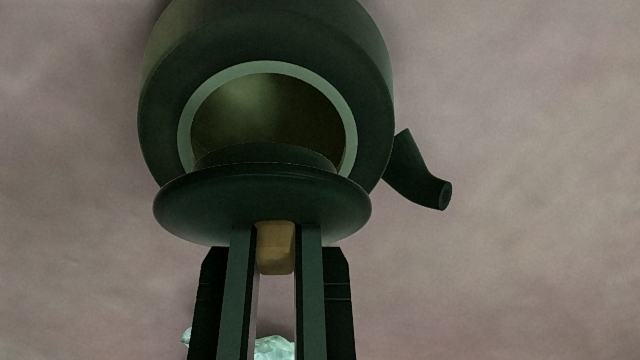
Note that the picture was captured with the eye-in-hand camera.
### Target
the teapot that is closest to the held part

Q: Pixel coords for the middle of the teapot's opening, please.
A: (268, 147)

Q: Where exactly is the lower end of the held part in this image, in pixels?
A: (265, 177)

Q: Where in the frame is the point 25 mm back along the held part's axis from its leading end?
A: (264, 261)

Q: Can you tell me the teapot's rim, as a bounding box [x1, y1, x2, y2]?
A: [188, 73, 345, 210]

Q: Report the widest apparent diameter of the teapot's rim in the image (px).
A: 157 px

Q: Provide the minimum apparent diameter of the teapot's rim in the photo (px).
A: 137 px

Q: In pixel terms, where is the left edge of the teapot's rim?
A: (188, 144)

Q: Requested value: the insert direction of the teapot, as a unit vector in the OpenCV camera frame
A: [-0.07, -0.54, 0.84]

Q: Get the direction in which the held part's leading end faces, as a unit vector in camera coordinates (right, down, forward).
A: [-0.04, -0.90, 0.43]

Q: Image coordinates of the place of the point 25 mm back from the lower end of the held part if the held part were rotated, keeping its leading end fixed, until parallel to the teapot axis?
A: (263, 231)

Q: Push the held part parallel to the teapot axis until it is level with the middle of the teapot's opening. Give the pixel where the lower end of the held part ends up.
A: (266, 146)

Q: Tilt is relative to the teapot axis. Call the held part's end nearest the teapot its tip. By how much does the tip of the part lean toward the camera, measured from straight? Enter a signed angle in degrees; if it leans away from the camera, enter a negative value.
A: 32°

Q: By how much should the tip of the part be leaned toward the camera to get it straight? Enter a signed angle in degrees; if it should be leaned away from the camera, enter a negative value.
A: -32°

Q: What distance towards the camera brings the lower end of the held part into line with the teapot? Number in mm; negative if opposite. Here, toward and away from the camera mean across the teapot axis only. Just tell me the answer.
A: -1
